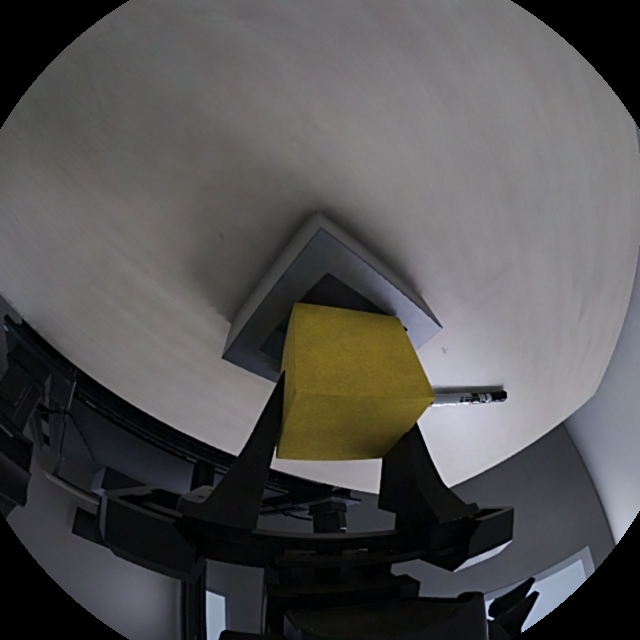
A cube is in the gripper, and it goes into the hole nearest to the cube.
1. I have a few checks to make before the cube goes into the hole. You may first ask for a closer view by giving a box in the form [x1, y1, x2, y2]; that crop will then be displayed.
[220, 220, 480, 480]
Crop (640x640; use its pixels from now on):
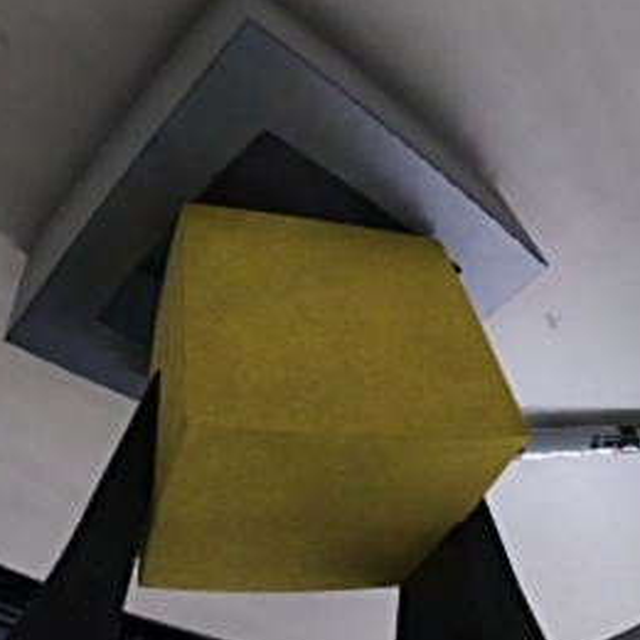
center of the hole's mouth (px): (281, 297)
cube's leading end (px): (284, 318)
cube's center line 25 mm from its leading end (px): (297, 397)
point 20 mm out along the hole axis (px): (292, 358)
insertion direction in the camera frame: [-0.08, -0.60, 0.79]
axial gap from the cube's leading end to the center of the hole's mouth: 0.7 mm
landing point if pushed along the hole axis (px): (284, 317)
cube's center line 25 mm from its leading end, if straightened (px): (298, 397)
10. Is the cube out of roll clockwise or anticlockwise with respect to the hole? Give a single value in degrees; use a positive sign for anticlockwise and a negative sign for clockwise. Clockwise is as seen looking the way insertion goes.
+26
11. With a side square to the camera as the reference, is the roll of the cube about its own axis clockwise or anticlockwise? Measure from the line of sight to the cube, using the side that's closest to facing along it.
clockwise
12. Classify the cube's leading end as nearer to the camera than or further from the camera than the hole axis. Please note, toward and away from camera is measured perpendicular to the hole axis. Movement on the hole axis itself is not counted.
further
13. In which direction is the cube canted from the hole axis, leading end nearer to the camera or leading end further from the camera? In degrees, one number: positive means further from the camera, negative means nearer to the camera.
0
